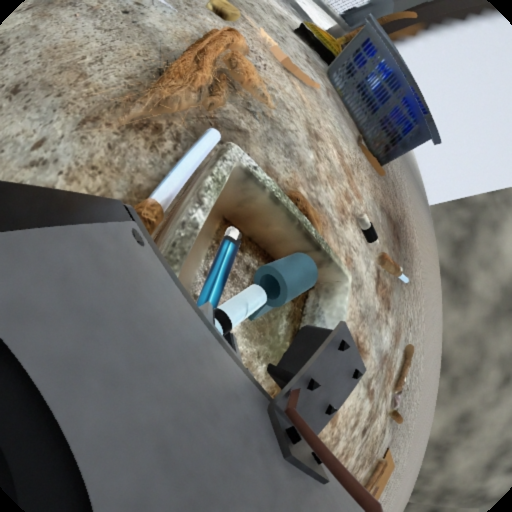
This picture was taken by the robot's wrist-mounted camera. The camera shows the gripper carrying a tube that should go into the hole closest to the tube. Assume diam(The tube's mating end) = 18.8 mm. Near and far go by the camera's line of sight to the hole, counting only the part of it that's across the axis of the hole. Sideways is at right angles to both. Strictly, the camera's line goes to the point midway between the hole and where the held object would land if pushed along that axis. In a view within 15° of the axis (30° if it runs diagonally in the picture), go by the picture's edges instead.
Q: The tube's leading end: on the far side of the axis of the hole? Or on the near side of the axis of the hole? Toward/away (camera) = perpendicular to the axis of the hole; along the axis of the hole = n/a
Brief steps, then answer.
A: Leading end at [257, 294], hole at [269, 286]
Gap along the axis ≈ 4.4 mm
Pushed straight in, it lands at [261, 292]
Its miss has a component of 10.0 px to the far side
Scale that way ≈ 0.83 px/mm
Offset = 10.0 / 0.83 = 12.0 mm
So: Far side
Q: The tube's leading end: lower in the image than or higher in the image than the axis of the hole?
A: Lower
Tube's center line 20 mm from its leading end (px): [242, 305]
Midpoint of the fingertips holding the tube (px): [214, 324]
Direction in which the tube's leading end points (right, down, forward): [0.61, -0.33, 0.72]
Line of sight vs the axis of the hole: 46°
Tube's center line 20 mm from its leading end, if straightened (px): [240, 303]
